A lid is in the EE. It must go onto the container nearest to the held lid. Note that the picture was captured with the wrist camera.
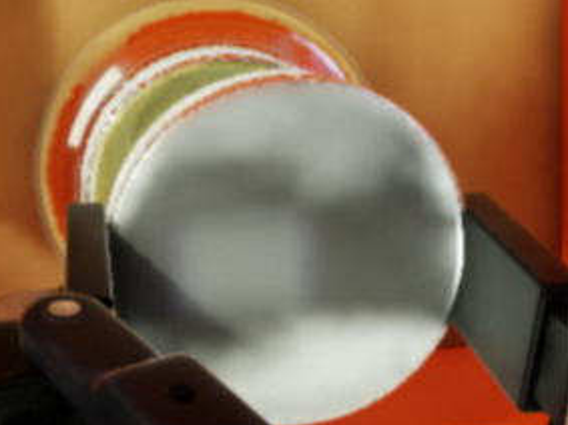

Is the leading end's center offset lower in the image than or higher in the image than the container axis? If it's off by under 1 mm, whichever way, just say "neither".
lower
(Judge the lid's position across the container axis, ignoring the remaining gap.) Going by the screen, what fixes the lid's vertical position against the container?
Bring it higher
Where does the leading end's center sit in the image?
(273, 241)
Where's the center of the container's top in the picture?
(223, 195)
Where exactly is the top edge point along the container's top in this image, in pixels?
(228, 53)
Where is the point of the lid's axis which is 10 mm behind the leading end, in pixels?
(284, 253)
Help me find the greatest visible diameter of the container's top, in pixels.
283
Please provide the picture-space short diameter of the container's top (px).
270
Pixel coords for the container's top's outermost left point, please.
(82, 195)
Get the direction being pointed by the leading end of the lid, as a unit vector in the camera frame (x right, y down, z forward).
[0.01, -0.19, 0.98]
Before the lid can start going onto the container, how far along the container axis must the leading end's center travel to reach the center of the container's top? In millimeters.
Can't tell exactly from nearly end-on: roughly 10 to 30 mm. A side view would help.
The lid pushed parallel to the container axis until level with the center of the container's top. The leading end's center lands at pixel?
(255, 215)
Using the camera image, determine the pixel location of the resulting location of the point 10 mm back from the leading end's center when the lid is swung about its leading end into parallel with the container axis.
(283, 255)
